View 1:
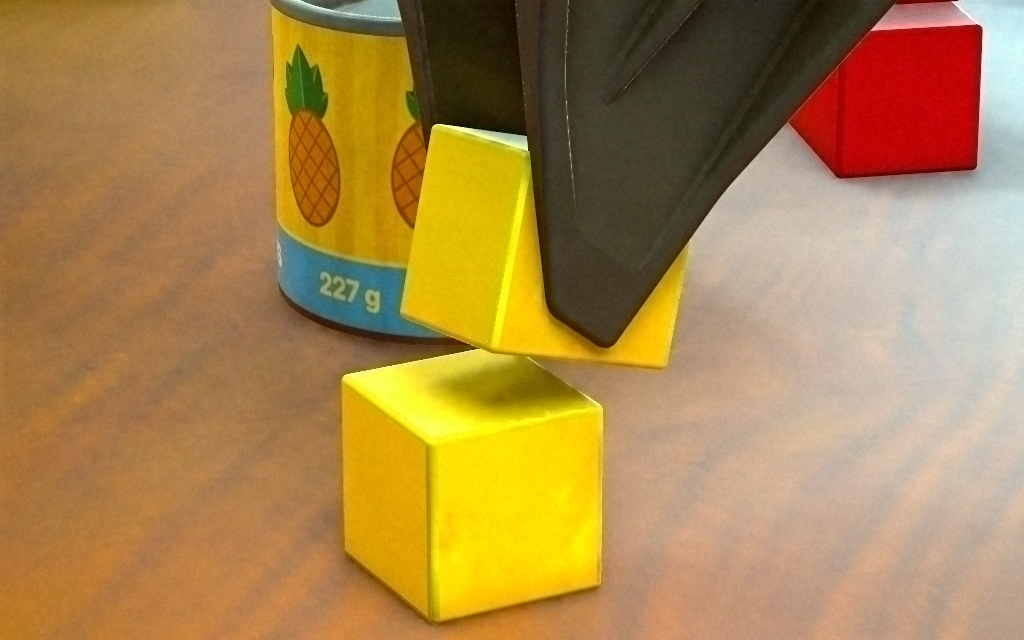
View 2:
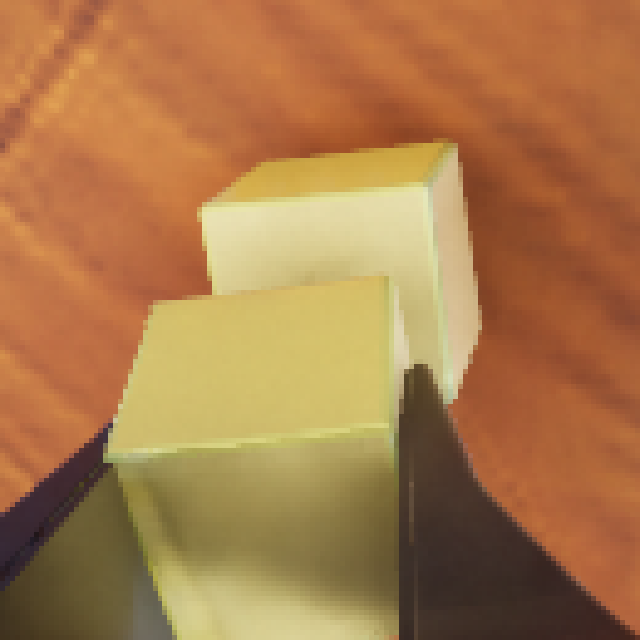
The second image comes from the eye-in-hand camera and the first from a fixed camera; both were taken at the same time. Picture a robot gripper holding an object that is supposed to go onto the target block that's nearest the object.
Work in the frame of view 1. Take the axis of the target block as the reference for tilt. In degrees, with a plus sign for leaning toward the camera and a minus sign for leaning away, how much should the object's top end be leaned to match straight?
+14.2°

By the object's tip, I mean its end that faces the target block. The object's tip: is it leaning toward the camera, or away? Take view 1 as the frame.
toward

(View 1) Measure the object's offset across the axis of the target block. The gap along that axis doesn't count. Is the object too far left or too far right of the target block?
right

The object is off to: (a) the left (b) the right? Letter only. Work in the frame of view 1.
b

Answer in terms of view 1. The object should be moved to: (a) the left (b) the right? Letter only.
a

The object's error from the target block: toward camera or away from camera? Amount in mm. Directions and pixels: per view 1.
Away from camera, 0.9 mm.

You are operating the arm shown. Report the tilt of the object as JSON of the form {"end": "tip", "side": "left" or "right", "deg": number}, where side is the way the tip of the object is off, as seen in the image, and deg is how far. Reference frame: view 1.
{"end": "tip", "side": "left", "deg": 10.0}

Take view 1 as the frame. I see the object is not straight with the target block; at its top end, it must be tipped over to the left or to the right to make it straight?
It must be tipped to the left.
